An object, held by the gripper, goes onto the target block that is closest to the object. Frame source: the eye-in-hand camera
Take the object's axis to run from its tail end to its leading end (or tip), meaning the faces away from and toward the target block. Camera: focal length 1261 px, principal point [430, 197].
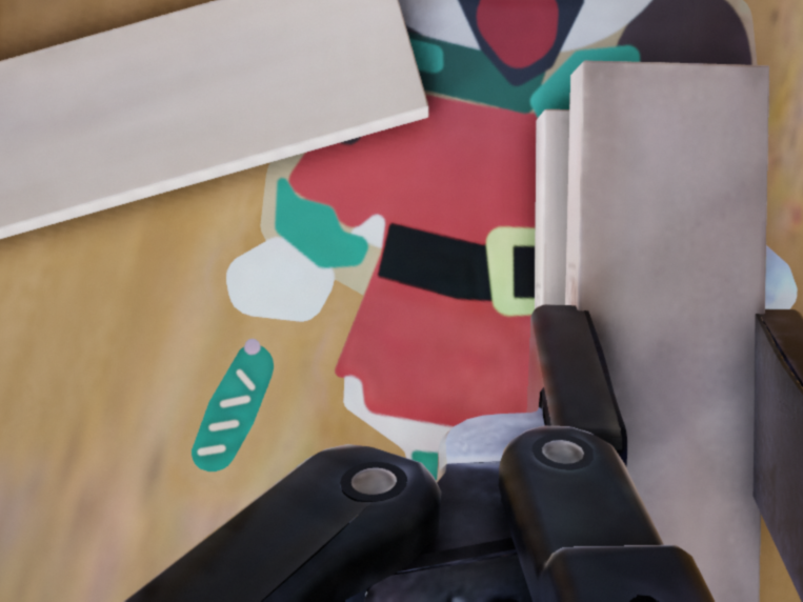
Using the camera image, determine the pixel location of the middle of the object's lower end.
[650, 350]
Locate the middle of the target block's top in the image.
[623, 366]
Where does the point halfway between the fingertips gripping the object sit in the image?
[659, 372]
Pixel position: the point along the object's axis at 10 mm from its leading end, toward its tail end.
[664, 358]
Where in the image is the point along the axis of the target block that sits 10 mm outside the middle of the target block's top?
[635, 373]
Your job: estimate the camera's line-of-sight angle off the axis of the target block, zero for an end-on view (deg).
10
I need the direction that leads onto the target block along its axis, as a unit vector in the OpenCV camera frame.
[0.00, 0.04, 1.00]
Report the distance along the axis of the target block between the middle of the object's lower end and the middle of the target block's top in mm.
Hard to tell when looking along the axis: probably 4 to 24 mm. A side view would help.
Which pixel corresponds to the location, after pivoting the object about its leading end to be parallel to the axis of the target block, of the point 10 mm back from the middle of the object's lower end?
[664, 356]
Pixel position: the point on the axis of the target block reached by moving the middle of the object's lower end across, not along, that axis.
[635, 373]
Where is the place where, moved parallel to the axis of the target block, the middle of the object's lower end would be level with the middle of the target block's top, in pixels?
[638, 344]
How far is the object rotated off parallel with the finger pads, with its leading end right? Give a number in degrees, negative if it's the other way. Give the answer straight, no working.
0
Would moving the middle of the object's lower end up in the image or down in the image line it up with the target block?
down
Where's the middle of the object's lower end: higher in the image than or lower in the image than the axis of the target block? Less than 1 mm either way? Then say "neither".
higher
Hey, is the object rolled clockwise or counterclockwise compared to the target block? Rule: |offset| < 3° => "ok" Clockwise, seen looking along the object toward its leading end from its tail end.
ok
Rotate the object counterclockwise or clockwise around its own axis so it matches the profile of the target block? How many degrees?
1° counterclockwise
